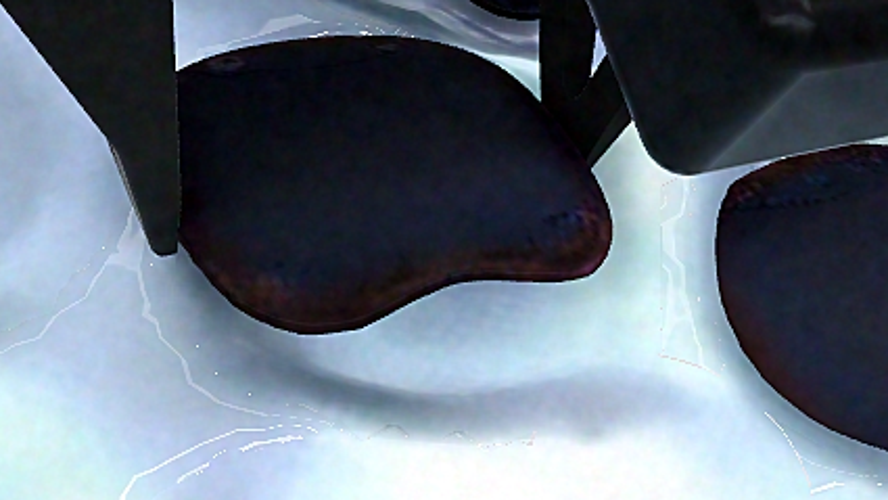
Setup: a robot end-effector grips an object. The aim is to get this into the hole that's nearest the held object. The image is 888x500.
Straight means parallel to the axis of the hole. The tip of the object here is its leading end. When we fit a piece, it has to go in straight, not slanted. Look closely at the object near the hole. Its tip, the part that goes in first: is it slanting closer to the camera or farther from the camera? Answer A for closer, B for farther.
A
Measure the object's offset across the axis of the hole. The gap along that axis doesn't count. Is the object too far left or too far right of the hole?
left
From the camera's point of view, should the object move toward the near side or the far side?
Toward the far side.
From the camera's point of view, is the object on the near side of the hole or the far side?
The near side.
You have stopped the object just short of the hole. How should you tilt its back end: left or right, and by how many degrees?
Left, 3°
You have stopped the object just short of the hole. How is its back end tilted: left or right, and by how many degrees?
Right, 3°
